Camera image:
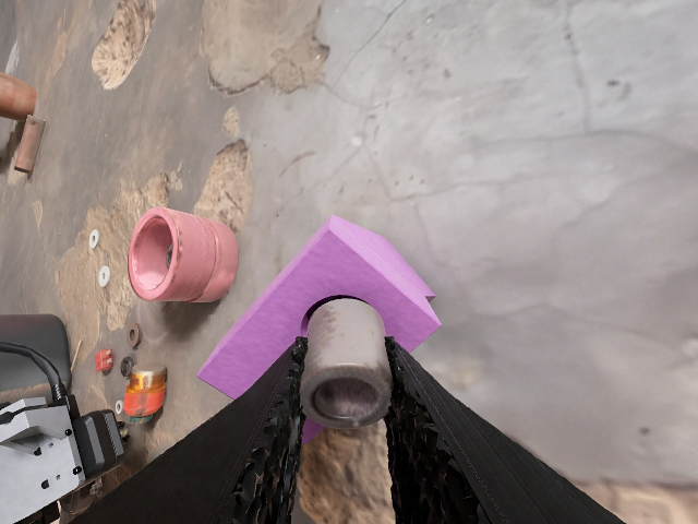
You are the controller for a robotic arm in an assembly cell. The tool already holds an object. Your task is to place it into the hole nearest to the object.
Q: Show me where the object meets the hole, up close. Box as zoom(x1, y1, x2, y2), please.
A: zoom(240, 240, 450, 450)
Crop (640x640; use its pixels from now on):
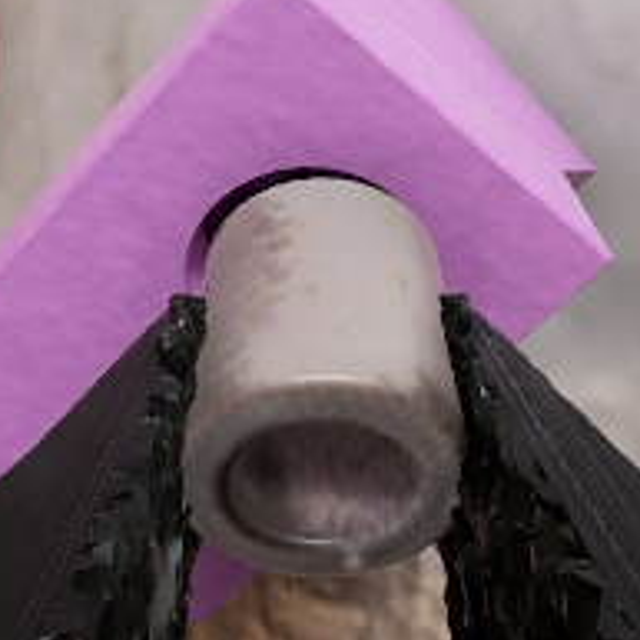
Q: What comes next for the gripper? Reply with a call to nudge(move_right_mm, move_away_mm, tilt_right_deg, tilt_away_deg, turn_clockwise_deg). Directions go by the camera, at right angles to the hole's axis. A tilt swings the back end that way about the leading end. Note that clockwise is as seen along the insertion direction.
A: nudge(-1.6, 5.3, 0, -9, 0)
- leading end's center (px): (322, 270)
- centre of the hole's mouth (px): (309, 280)
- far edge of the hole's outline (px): (309, 384)
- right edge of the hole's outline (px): (433, 280)
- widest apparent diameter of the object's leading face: 230 px
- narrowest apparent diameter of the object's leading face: 178 px
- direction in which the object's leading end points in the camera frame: [-0.01, -0.48, 0.88]
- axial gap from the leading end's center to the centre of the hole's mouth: 5.9 mm
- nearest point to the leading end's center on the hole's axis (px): (308, 307)
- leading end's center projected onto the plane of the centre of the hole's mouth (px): (321, 244)
